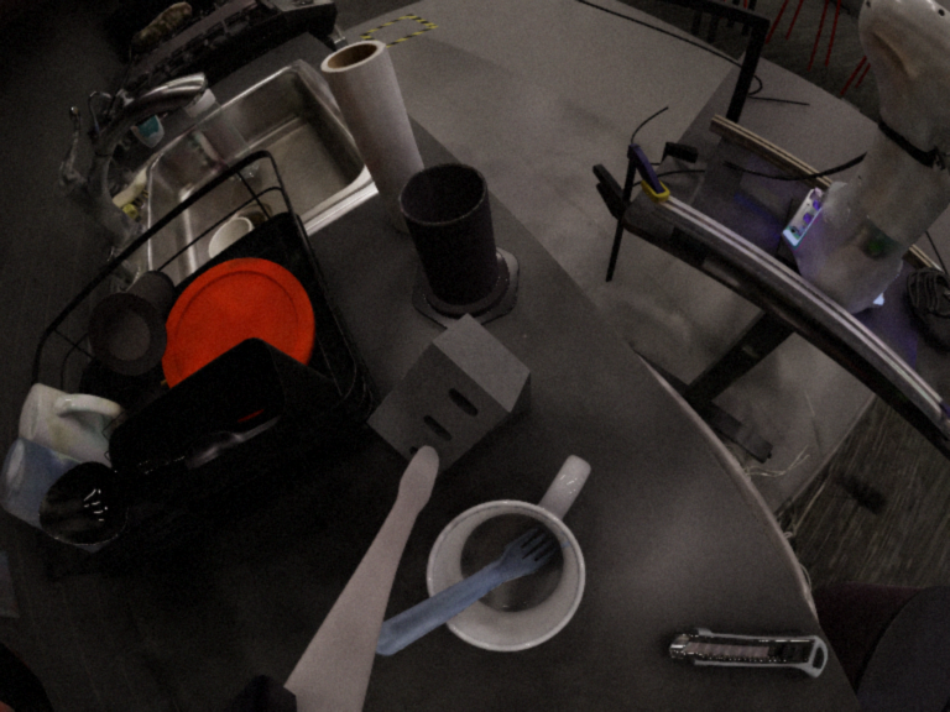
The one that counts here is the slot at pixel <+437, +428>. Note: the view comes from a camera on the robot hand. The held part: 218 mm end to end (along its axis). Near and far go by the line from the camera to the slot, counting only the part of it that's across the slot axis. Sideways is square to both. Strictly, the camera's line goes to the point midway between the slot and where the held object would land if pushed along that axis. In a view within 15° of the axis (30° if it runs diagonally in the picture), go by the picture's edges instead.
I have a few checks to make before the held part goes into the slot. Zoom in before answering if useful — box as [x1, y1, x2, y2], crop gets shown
[340, 390, 470, 520]
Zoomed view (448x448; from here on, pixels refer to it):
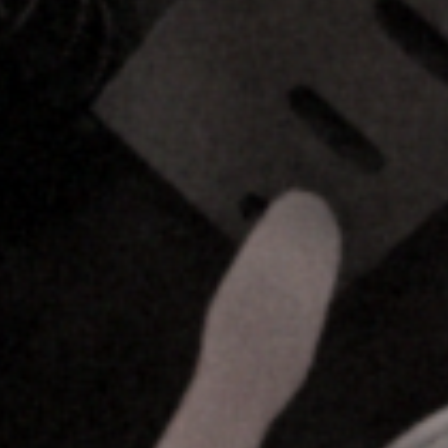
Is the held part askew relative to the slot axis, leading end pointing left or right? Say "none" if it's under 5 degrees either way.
none
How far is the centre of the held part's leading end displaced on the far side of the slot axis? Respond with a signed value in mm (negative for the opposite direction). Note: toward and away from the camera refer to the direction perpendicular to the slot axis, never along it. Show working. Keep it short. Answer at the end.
Leading end at (318, 202), slot at (334, 131)
Gap along the axis ≈ 8.1 mm
Pushed straight in, it lands at (336, 177)
Its miss has a component of 35.6 px away from the camera
Scale that way ≈ 4.64 px/mm
Offset = 35.6 / 4.64 = 7.7 mm
Answer: 7.7
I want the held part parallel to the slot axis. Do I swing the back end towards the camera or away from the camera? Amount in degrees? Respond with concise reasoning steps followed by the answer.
If it were straight, the held part would be seen about 41° from end-on
It's seen about 18° from end-on
Its back end leans 41 - 18 = 23° towards the camera, so its leading end points away from the camera
Answer: 23 degrees away
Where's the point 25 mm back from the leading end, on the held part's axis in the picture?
(298, 249)
